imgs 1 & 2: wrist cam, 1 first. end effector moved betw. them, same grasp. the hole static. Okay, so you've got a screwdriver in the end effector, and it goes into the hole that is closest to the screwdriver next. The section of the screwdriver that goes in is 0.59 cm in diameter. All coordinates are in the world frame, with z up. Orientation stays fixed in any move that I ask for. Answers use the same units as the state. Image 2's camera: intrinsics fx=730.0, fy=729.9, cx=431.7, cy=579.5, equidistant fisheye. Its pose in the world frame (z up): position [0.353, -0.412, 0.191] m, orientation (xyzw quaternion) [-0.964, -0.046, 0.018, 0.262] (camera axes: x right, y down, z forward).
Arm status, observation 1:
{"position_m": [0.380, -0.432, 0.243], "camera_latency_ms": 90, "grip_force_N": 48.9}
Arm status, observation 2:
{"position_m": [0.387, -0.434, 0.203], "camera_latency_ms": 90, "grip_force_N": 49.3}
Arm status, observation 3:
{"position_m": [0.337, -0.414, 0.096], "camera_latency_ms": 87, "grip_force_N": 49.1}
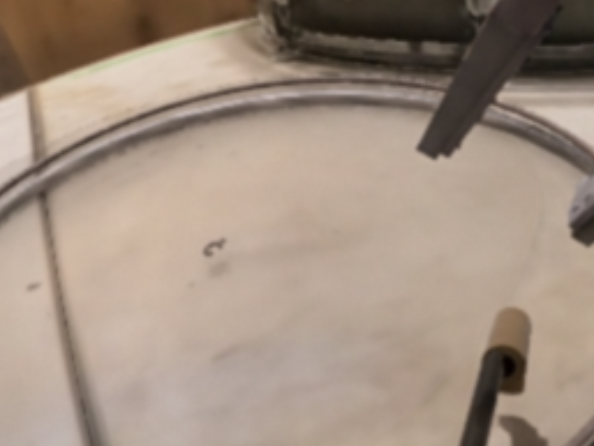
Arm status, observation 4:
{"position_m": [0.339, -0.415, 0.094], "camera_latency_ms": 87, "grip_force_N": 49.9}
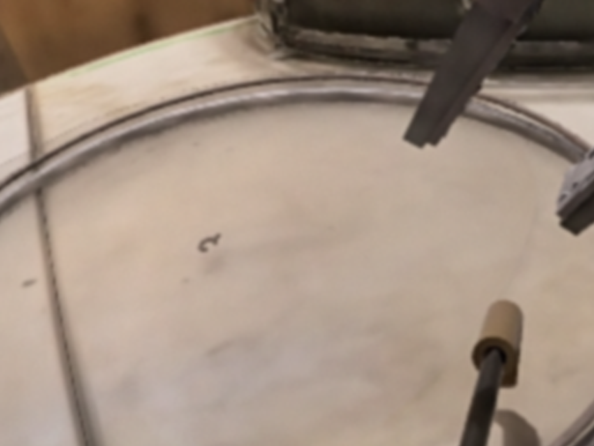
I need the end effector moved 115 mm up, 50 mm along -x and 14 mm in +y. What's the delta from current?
[-0.050, 0.014, 0.115]
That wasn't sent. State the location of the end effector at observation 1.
[0.380, -0.432, 0.243]
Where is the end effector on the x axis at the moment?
0.339 m
